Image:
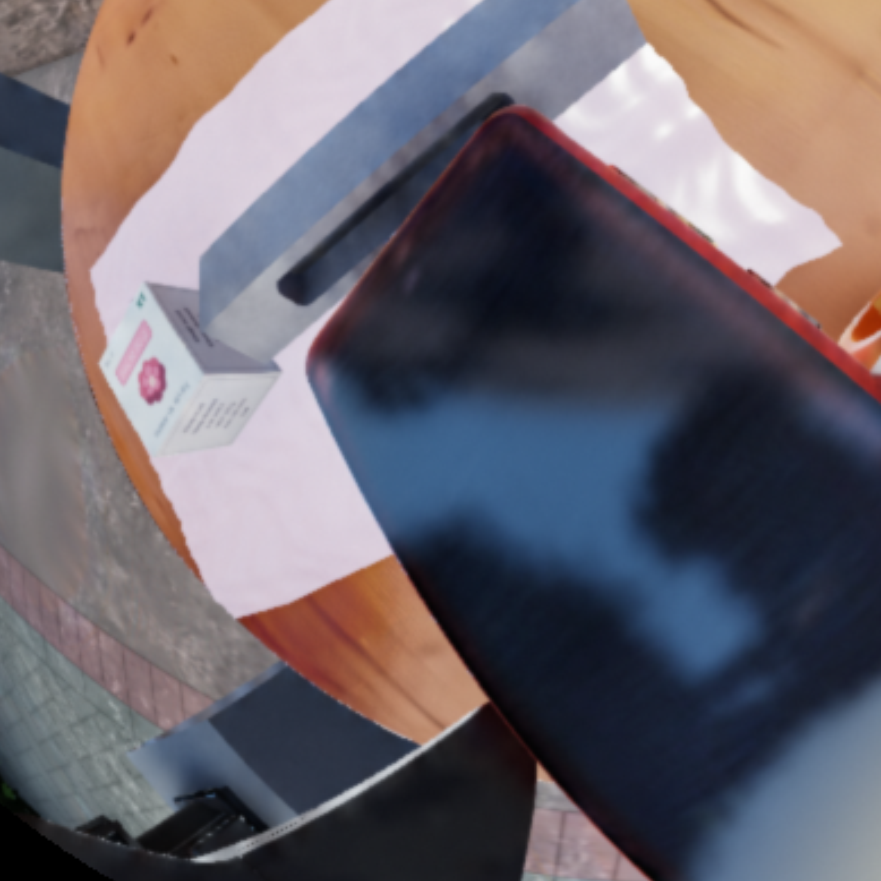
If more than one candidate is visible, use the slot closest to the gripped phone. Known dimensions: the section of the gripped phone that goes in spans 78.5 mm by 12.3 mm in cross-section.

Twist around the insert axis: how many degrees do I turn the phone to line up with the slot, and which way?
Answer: 9°, clockwise
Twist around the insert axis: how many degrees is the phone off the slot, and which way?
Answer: 9°, counterclockwise
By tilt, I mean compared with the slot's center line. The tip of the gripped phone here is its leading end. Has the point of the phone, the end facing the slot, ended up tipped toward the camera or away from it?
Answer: Toward the camera
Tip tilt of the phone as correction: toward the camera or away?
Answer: As correction, the tip should be tilted 3° away from the camera.
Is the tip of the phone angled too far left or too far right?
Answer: Too far left
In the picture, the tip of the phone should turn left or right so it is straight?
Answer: right
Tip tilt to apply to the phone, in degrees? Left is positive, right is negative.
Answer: -8°
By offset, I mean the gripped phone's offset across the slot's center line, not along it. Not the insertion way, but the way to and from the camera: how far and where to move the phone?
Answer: 5.6 mm farther from the camera
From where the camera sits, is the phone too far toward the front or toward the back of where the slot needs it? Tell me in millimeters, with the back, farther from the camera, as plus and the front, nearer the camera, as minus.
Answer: -5.6 mm
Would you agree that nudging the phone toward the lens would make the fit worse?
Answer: Yes
